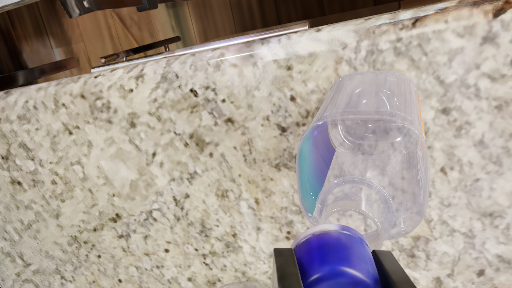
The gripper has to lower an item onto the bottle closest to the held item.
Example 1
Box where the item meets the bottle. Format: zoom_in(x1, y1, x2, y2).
zoom_in(220, 88, 420, 288)
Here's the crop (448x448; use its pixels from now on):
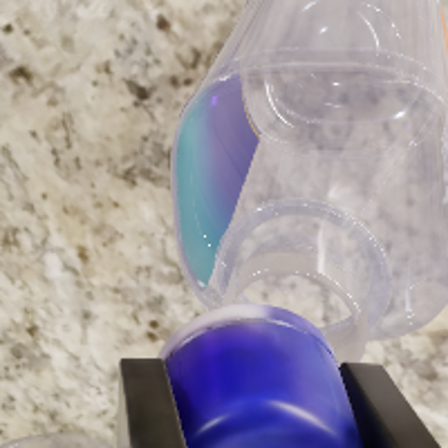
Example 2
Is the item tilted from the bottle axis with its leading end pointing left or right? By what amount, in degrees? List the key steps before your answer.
Leading end at [243, 377]
10 mm back along its center line: [252, 419]
If it were straight, that would be at [234, 412]
The difference has a component of 19.2 px right
At about 6.48 px/mm, that's 19.2 / 6.48 = 3.0 mm
Its rear end leans asin(3.0 / 10) = 17° that way, so its leading end points left
So: Left, 17 degrees
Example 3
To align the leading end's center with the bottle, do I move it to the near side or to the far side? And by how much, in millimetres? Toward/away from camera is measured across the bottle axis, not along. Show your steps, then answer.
Leading end at [243, 377], bottle at [291, 330]
Gap along the axis ≈ 10.0 mm
Pushed straight on, it lands at [251, 345]
Its miss has a component of 23.8 px to the far side
Scale that way ≈ 4.9 px/mm
Offset = 23.8 / 4.9 = 4.9 mm
So: Near side, 4.9 mm
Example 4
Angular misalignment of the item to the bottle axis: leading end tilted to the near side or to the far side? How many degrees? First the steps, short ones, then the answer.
Leading end at [243, 377]
10 mm back along its center line: [252, 419]
If it were straight, that would be at [234, 412]
The difference has a component of 3.8 px to the far side
At about 5.21 px/mm, that's 3.8 / 5.21 = 0.7 mm
Its rear end leans asin(0.7 / 10) = 4° that way, so its leading end points to the near side
So: Near side, 4 degrees
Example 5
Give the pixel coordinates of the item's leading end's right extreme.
[334, 383]
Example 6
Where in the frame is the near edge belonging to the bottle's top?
[305, 267]
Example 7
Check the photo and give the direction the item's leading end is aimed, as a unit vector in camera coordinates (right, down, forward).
[0.00, -0.45, 0.89]
